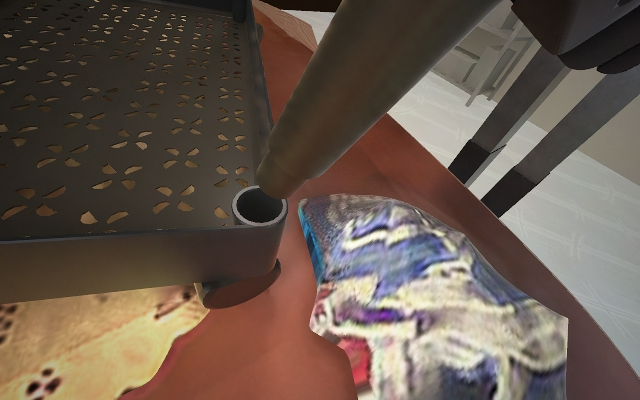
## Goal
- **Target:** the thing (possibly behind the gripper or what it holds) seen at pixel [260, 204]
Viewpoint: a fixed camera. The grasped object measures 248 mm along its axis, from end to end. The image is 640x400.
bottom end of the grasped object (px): (277, 179)
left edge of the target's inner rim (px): (237, 202)
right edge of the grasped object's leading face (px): (297, 184)
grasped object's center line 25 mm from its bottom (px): (313, 132)
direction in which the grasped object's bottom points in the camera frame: [-0.46, 0.38, 0.80]
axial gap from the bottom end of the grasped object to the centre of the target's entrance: 9.6 mm
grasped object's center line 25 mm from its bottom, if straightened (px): (286, 105)
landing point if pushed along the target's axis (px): (274, 200)
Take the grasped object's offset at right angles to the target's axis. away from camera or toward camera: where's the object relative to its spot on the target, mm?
away from camera, 2.5 mm
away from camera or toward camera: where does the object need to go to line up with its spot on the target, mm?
toward camera, 2.5 mm
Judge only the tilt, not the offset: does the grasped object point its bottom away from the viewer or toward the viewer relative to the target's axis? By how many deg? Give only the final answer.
17 degrees away
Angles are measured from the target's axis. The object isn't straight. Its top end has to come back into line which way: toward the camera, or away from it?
away
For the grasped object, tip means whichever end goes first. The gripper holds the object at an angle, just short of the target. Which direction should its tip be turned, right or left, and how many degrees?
Right, 15 degrees
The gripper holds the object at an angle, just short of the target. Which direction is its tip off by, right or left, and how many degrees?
Left, 15 degrees
